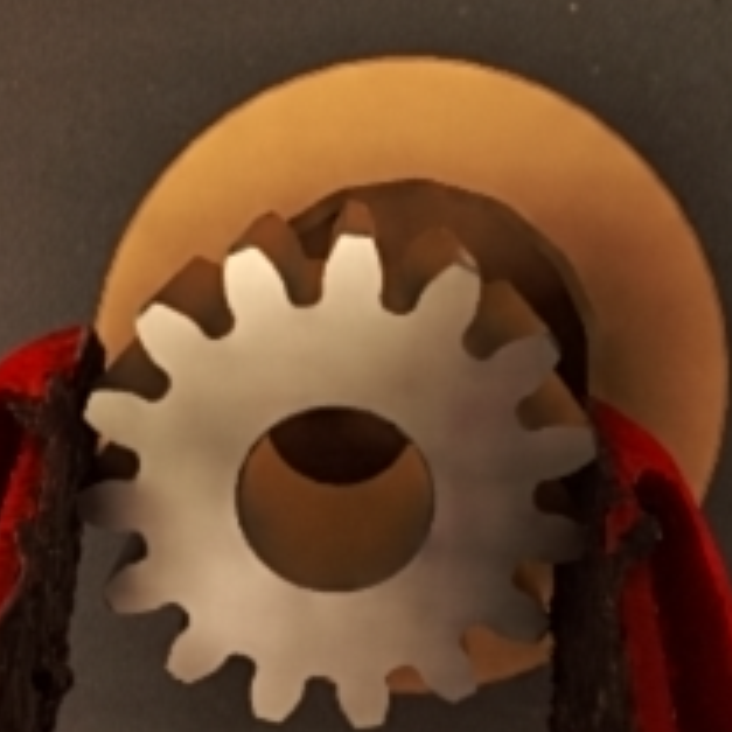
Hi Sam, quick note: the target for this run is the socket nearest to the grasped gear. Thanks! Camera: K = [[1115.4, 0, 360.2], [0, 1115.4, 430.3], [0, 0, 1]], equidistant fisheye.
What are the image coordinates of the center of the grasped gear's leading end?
(339, 413)

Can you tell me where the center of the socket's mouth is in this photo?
(406, 379)

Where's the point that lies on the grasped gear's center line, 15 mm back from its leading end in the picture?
(337, 460)

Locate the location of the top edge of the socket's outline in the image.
(406, 177)

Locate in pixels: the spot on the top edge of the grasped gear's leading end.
(338, 200)

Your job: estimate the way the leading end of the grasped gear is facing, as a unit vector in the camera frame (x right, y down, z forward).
[0.00, -0.29, 0.96]

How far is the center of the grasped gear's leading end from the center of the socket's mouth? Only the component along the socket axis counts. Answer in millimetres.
Hard to tell when looking along the axis: probably 8 to 21 mm. A side view would help.

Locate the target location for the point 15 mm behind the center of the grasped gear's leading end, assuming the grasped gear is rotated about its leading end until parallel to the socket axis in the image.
(322, 428)

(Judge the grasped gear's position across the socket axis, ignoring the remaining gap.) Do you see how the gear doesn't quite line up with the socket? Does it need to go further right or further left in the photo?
It needs to go further right.

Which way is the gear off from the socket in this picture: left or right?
left

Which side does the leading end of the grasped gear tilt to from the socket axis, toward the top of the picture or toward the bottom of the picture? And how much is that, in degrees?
Up, 11 deg

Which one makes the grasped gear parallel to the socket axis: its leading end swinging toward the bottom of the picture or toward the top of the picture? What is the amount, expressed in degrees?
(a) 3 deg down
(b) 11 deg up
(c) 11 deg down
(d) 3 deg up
c

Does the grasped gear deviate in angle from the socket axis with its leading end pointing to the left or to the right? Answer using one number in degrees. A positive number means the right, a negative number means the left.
-5

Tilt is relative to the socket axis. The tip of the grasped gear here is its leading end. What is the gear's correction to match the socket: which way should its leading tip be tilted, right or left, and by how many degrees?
Right, 5 degrees

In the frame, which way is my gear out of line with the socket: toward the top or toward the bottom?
bottom

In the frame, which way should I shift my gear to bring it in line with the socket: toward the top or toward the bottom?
top

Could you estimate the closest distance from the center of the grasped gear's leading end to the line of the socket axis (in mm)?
6.9 mm
